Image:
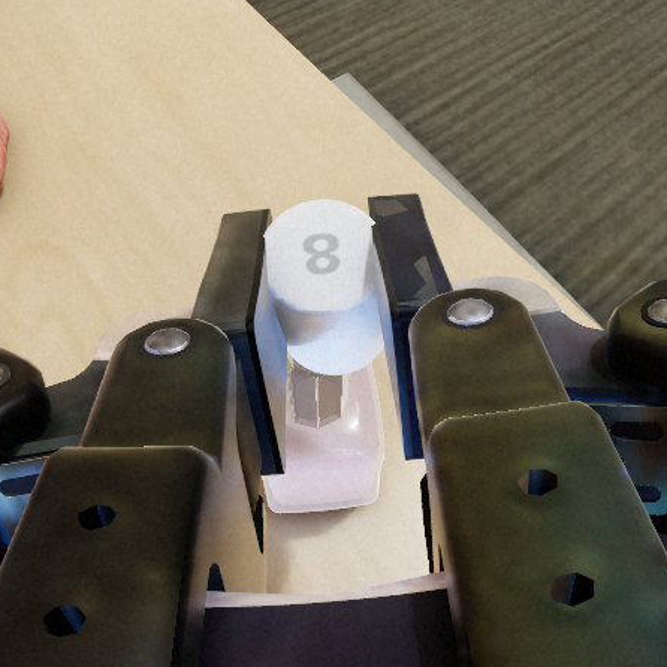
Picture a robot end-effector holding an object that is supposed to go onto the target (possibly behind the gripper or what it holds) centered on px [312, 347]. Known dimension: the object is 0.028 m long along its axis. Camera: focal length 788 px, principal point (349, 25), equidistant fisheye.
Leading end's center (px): (334, 323)
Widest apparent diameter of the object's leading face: 110 px
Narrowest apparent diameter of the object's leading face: 100 px
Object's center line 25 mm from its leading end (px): (323, 261)
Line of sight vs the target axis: 27.3°
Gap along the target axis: 16.3 mm
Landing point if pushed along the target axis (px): (334, 366)
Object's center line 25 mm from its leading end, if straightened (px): (335, 236)

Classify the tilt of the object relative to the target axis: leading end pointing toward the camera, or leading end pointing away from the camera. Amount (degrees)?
Away, 9.1°

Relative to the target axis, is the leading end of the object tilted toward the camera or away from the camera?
Away

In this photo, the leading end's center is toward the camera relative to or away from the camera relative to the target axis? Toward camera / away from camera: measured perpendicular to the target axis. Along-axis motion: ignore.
Toward

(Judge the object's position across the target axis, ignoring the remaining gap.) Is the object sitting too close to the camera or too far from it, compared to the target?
Too close

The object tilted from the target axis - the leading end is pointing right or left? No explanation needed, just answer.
Right

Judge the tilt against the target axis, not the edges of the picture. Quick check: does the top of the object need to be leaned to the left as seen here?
No.

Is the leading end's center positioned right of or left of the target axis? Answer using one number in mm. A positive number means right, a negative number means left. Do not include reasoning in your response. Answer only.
3.9

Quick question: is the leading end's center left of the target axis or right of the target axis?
Right
